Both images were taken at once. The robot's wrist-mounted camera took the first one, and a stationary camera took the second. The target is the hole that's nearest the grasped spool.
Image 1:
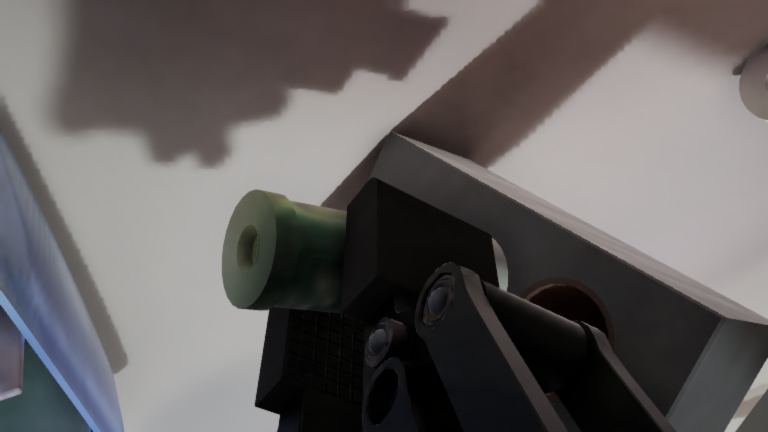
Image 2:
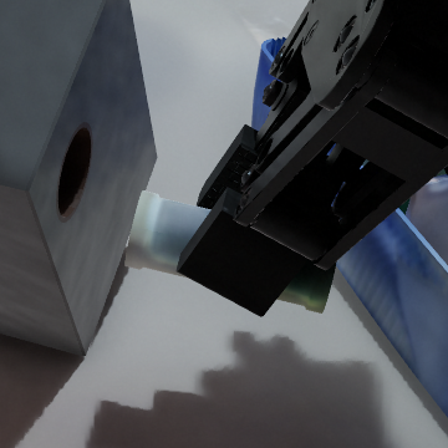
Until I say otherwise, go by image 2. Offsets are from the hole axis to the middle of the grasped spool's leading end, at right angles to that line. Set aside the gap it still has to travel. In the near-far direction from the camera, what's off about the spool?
It's too far from the camera.

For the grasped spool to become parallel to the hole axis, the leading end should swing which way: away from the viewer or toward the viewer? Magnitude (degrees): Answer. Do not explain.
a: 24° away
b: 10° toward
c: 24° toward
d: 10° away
d

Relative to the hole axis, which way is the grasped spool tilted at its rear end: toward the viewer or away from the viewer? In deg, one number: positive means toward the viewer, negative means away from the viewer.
-10
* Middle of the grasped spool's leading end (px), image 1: (472, 280)
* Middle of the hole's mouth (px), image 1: (556, 339)
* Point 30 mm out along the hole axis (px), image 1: (434, 329)
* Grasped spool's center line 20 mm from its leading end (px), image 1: (367, 265)
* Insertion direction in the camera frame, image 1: [0.69, 0.16, 0.71]
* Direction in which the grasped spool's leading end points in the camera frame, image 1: [0.80, 0.15, 0.58]
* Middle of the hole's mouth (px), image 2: (74, 172)
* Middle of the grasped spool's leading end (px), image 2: (134, 228)
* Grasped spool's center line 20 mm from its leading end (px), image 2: (235, 252)
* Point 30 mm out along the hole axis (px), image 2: (227, 208)
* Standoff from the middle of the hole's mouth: 11.7 mm
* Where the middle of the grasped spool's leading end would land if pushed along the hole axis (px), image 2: (77, 214)
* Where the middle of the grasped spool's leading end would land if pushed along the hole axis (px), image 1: (515, 287)
